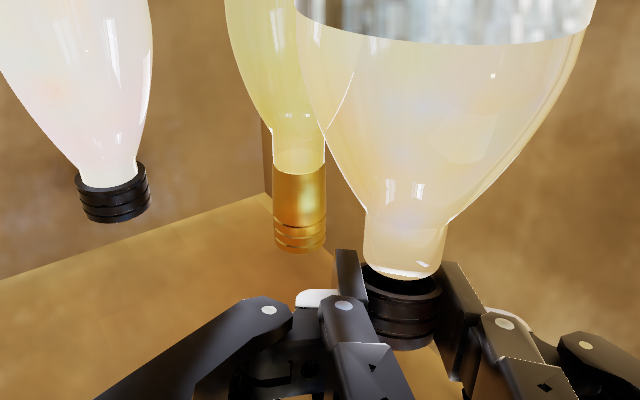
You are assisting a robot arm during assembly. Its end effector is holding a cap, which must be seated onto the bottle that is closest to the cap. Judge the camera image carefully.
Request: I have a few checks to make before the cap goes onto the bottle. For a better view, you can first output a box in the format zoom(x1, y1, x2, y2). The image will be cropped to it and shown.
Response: zoom(330, 190, 510, 370)
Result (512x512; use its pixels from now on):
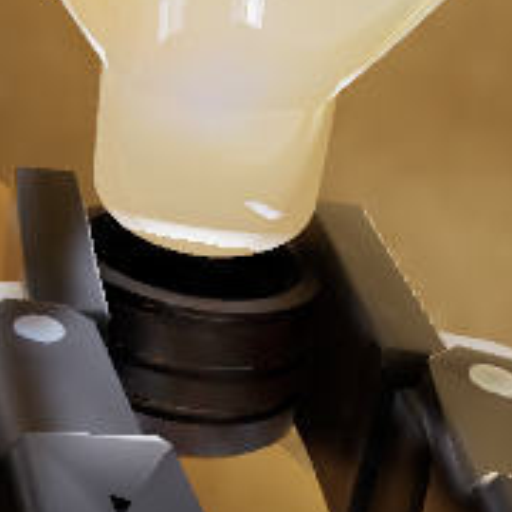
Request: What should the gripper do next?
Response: Tilt the cap's back end 2 degrees to the right and 20 degrees further from the camera, pivoting on its leading end. Move the cap 4.1 mm further from the camera. Then slide it straight on.
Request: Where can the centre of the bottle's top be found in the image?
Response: [204, 180]
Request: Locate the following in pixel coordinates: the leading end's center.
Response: [191, 250]
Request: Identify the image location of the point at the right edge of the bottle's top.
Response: [318, 197]
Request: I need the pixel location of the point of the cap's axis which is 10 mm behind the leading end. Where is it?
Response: [177, 329]
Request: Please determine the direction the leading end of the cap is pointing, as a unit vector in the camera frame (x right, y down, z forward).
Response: [0.12, -0.96, -0.26]
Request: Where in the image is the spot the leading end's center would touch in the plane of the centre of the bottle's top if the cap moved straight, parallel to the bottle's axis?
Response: [197, 202]
